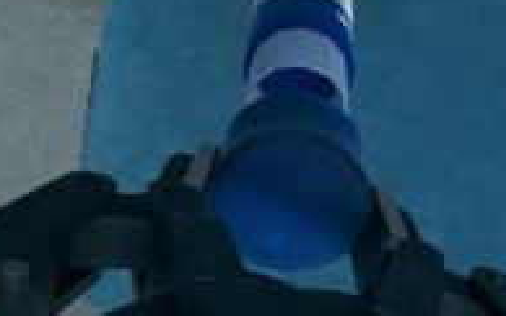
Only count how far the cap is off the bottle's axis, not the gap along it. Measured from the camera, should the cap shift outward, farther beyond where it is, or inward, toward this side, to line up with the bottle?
Outward
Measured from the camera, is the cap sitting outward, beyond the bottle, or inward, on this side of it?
Inward
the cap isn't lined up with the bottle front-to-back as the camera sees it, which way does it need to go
back, away from the camera
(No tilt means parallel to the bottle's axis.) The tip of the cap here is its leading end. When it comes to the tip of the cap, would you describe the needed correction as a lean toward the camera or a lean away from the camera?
Toward
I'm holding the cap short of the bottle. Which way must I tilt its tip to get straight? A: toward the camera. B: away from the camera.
A
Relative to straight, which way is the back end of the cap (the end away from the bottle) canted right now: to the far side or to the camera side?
Camera side
